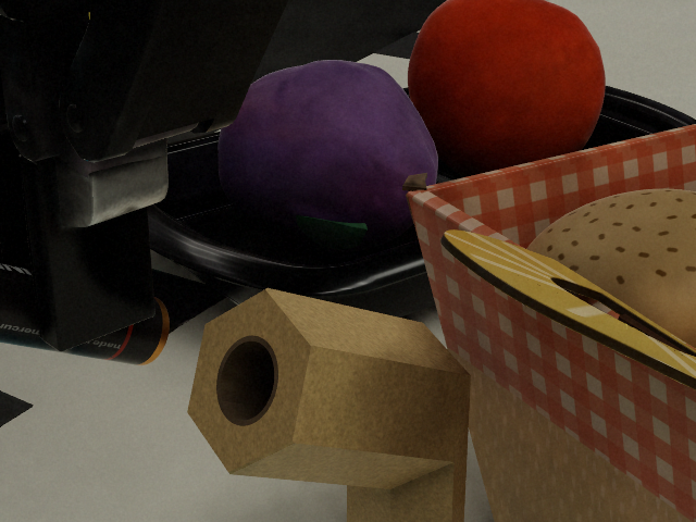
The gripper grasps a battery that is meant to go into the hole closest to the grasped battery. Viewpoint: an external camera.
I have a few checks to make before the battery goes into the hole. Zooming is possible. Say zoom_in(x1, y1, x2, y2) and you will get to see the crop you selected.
zoom_in(0, 120, 390, 510)
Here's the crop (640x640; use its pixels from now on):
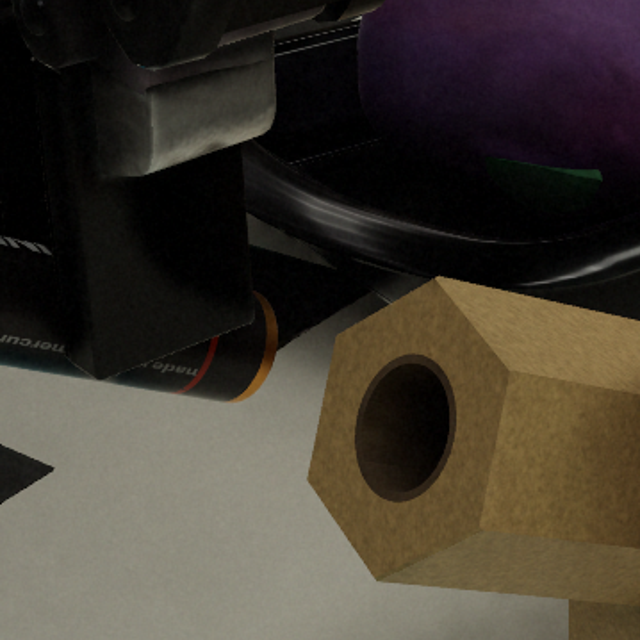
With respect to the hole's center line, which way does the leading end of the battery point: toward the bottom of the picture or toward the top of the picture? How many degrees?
down, 1 degree
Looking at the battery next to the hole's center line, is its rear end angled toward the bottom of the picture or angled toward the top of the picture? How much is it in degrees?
up, 1 degree
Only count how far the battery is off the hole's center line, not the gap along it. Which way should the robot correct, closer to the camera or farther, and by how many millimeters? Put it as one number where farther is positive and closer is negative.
+2 mm
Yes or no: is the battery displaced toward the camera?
Yes
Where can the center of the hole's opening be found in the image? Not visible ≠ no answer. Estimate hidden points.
(404, 427)
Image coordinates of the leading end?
(244, 347)
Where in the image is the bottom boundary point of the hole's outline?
(393, 492)
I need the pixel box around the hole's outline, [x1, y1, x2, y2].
[360, 363, 449, 492]
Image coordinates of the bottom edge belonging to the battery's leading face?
(233, 404)
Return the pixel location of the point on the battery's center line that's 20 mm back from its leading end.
(110, 321)
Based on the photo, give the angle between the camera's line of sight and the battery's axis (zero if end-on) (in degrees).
52 degrees
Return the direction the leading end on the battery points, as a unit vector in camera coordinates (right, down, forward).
[0.68, 0.19, 0.71]
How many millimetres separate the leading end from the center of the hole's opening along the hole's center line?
30 mm
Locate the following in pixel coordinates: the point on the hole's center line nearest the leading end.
(225, 399)
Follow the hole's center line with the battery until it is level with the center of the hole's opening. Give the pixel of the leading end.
(423, 379)
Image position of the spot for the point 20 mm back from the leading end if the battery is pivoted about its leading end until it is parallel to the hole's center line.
(110, 323)
